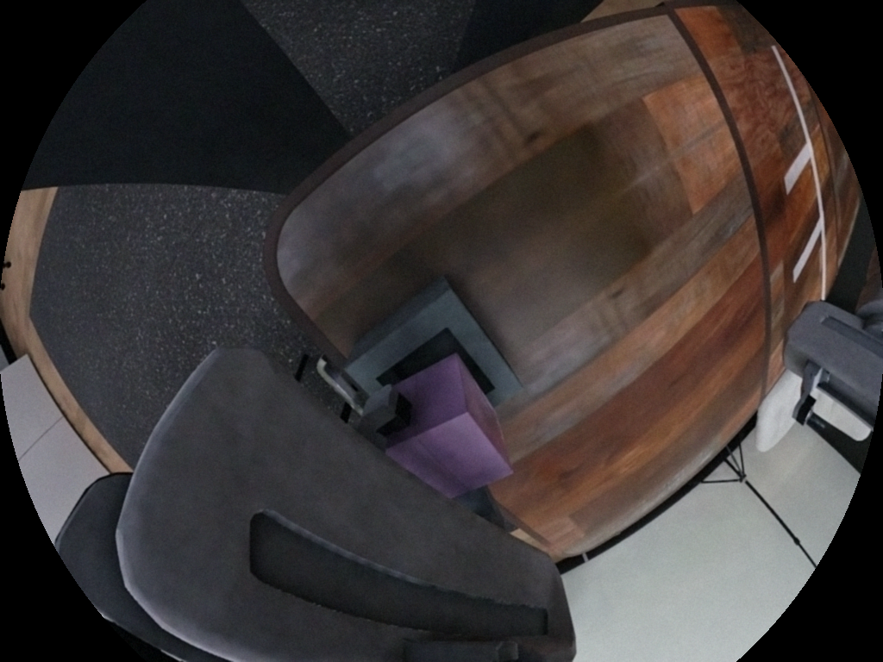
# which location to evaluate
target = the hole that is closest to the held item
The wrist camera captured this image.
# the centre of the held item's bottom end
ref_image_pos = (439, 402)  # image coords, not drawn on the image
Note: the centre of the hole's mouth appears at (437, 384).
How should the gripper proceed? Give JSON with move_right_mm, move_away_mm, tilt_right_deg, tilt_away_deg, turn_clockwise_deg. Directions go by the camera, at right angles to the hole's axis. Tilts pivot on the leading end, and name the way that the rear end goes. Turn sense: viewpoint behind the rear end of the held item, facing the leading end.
{"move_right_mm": 0.2, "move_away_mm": -9.9, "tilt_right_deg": 3, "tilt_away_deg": -3, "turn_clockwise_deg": -6}

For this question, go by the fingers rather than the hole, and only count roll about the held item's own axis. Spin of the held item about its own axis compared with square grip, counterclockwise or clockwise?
clockwise

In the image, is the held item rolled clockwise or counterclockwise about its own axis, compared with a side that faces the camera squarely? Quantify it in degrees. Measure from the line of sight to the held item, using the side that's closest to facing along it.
counterclockwise, 28°

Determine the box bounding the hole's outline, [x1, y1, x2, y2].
[375, 326, 495, 431]

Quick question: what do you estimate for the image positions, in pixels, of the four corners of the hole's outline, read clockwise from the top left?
(375, 378), (447, 326), (495, 388), (428, 431)

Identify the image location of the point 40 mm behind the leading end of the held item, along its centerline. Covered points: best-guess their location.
(443, 453)

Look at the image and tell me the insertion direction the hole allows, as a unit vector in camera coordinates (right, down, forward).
[-0.10, -0.36, 0.93]

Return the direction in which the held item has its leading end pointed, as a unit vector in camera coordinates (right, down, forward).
[-0.05, -0.42, 0.91]

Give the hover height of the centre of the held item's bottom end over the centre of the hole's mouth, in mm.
4.7 mm

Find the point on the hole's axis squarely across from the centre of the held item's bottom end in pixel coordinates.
(437, 388)

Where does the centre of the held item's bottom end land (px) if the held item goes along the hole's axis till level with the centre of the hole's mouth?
(439, 398)

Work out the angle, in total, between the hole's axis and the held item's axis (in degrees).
5°
